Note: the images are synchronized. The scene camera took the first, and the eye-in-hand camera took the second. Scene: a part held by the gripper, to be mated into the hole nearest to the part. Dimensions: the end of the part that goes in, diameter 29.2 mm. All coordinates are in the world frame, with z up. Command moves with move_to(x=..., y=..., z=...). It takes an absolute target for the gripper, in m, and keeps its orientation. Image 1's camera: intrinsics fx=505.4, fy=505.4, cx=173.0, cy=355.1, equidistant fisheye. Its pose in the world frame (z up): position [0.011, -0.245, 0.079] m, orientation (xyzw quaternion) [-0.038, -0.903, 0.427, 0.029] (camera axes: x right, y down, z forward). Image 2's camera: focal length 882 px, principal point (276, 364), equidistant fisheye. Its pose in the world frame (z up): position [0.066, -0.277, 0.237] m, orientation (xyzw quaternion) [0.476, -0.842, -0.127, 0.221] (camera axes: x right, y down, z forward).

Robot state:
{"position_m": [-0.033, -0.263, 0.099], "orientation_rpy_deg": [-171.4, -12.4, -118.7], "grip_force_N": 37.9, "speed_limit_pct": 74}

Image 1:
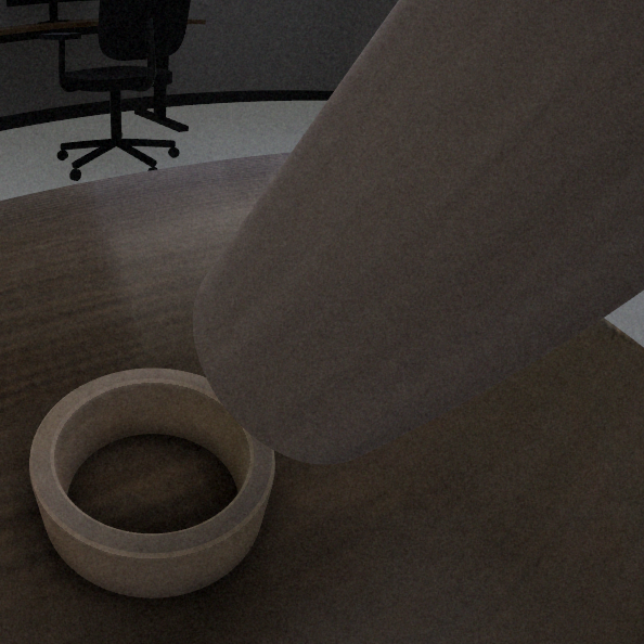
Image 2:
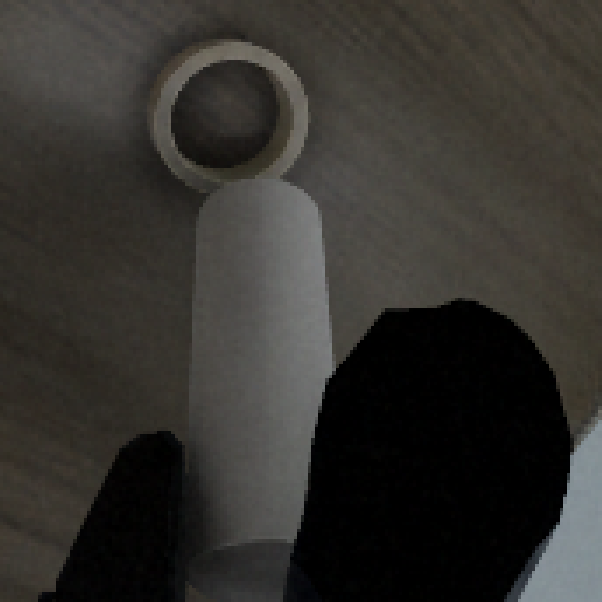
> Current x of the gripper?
-0.033 m
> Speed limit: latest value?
74%
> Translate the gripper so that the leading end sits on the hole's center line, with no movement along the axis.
move_to(x=-0.015, y=-0.272, z=0.099)
